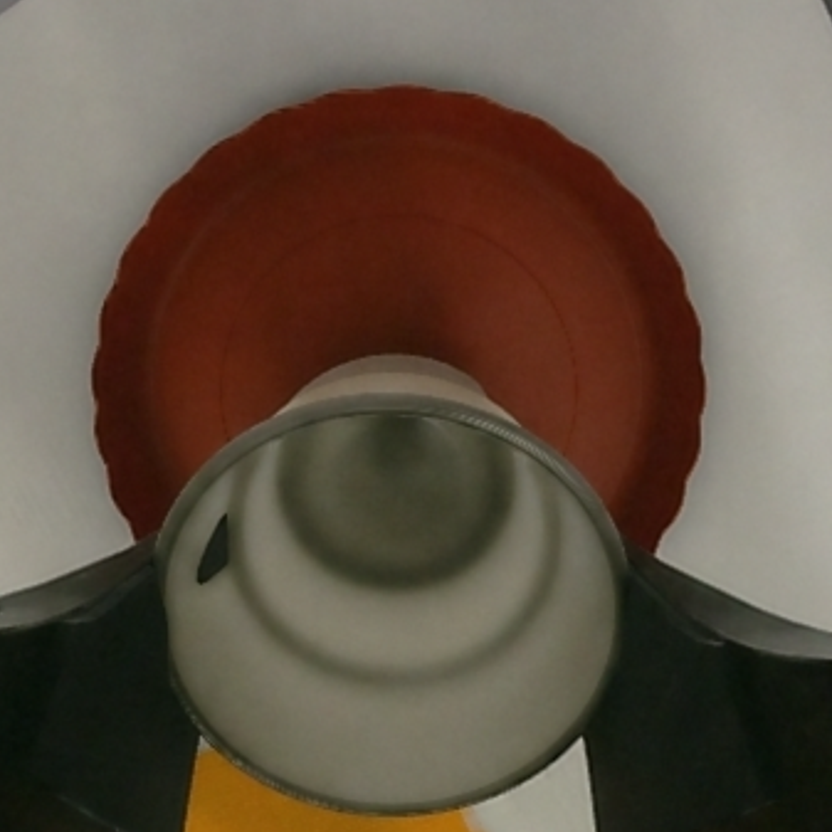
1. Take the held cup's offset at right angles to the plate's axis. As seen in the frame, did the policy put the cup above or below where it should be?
Below
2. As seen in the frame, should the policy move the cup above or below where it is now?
Above
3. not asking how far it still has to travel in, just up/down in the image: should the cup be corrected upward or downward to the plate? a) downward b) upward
b
